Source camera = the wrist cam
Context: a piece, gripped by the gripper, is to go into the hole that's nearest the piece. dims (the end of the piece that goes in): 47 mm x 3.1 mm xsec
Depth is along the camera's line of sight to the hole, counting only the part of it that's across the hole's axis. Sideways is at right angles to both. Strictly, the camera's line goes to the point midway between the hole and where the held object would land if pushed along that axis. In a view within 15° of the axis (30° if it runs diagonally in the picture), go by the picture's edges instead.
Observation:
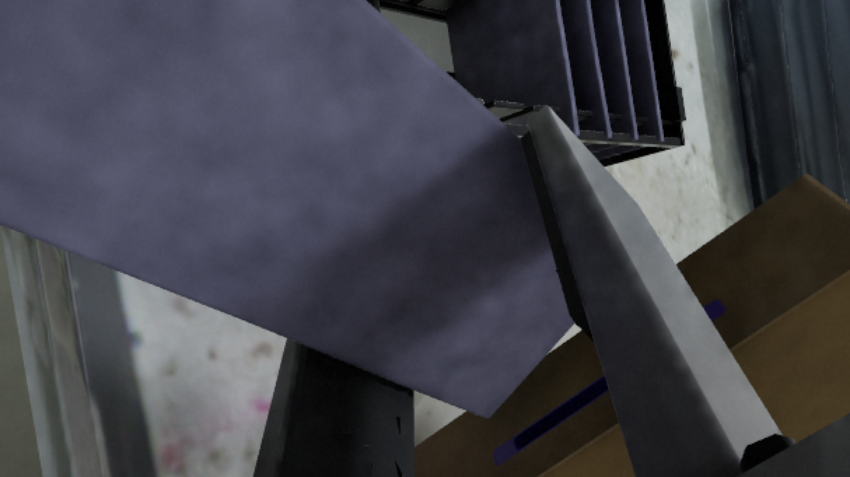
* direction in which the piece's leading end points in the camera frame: [0.60, 0.38, 0.71]
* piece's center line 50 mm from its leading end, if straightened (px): (395, 151)
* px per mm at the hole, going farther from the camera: 3.1
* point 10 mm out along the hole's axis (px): (579, 357)

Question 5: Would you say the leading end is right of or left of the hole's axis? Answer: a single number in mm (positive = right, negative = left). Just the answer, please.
0.6

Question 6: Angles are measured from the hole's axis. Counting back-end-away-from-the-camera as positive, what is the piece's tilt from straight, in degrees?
-14 degrees

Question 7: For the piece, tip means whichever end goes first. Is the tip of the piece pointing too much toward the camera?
No

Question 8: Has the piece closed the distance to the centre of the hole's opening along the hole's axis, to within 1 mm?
no

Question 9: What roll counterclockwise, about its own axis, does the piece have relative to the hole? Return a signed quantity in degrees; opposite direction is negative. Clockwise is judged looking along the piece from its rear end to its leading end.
9
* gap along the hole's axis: 17.0 mm
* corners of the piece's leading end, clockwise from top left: (635, 243), (643, 250), (490, 420), (484, 411)
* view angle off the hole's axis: 48°

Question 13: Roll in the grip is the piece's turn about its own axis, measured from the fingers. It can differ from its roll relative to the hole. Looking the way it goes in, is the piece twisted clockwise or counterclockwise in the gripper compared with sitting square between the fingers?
It's twisted counterclockwise in the gripper.

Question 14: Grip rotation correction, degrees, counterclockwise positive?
-15°

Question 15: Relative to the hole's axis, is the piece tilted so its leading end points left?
no

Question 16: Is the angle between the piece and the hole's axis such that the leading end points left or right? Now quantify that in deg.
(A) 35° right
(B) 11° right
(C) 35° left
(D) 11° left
B
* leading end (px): (561, 333)
